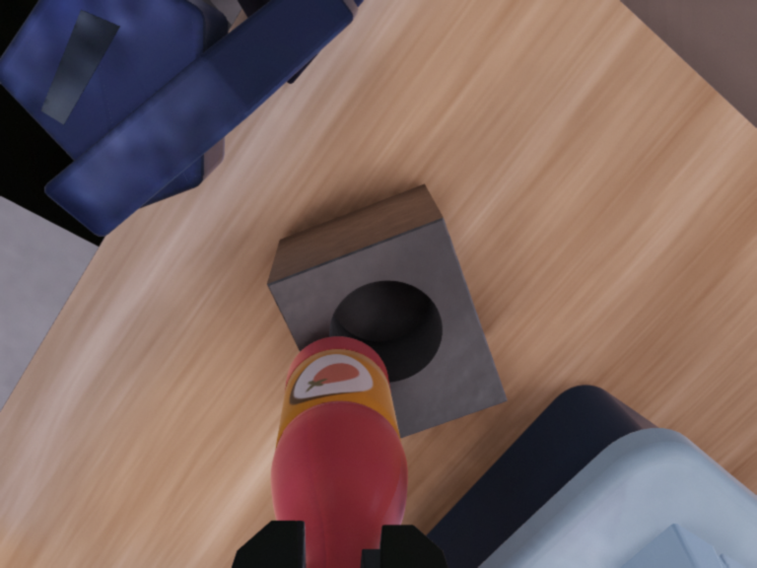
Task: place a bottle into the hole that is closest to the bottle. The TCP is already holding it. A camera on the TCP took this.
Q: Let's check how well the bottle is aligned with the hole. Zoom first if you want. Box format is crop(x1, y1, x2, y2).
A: crop(140, 168, 540, 568)
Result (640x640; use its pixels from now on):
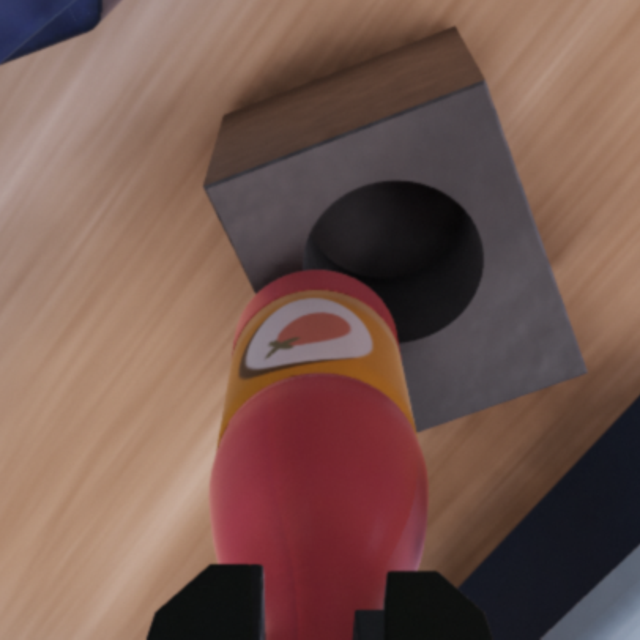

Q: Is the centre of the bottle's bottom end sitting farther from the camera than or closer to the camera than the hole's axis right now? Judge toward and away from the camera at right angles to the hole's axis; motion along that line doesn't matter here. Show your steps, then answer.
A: Leading end at [316, 343], hole at [393, 264]
Gap along the axis ≈ 4.0 mm
Pushed straight in, it lands at [316, 333]
Its miss has a component of 62.5 px farther from the camera
Scale that way ≈ 4.32 px/mm
Offset = 62.5 / 4.32 = 14.5 mm
So: Farther

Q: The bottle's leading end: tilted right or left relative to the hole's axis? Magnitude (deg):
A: Left, 1°

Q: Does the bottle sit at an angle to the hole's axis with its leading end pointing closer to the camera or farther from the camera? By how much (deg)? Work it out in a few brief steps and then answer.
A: If it were straight, the bottle would be seen about 31° from end-on
It's seen about 24° from end-on
Its rear end leans 31 - 24 = 7° closer to the camera, so its leading end points farther from the camera
So: Farther, 7°
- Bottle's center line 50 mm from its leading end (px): [318, 477]
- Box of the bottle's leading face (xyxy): [235, 267, 396, 415]
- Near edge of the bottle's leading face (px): [309, 267]
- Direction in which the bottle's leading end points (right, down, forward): [-0.07, -0.26, 0.96]
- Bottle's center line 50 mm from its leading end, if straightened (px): [315, 509]
